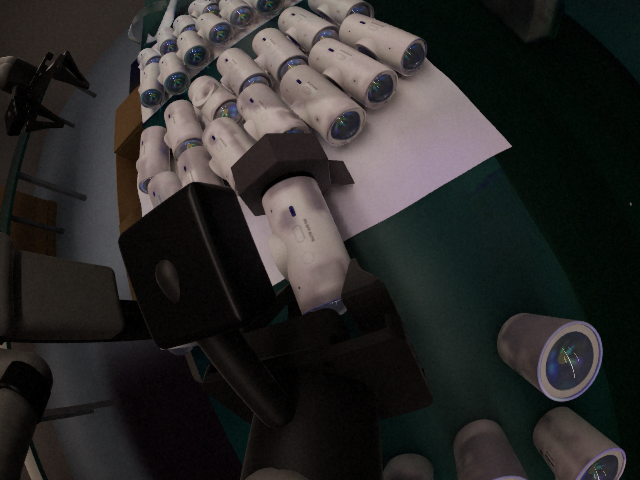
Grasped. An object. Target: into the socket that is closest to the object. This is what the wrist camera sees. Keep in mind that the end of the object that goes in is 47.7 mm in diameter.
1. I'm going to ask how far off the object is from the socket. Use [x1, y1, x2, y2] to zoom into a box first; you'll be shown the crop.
[170, 110, 390, 330]
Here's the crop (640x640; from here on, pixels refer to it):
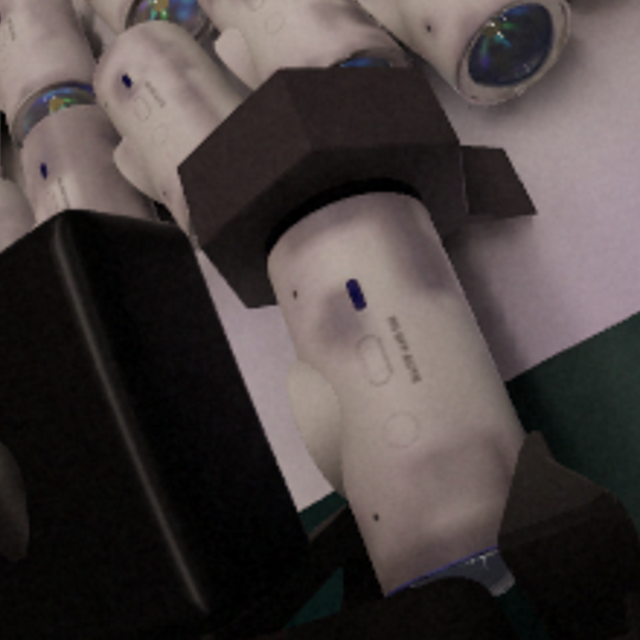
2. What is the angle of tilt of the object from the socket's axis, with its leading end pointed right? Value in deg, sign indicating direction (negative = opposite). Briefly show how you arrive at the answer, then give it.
Leading end at (347, 241)
50 mm back along its center line: (410, 400)
If it were straight, that would be at (412, 398)
The difference has a component of 2.4 px left
At about 3.86 px/mm, that's 2.4 / 3.86 = 0.6 mm
Its back end leans asin(0.6 / 50) = 1° that way, so its leading end points right
So: +1
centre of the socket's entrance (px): (344, 231)
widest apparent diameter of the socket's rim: 169 px
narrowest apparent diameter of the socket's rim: 84 px
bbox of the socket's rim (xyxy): [264, 177, 423, 279]
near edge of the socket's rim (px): (327, 189)
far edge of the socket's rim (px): (359, 267)
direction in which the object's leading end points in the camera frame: [-0.36, -0.88, 0.30]
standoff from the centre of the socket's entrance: 5.7 mm
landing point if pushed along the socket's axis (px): (341, 225)
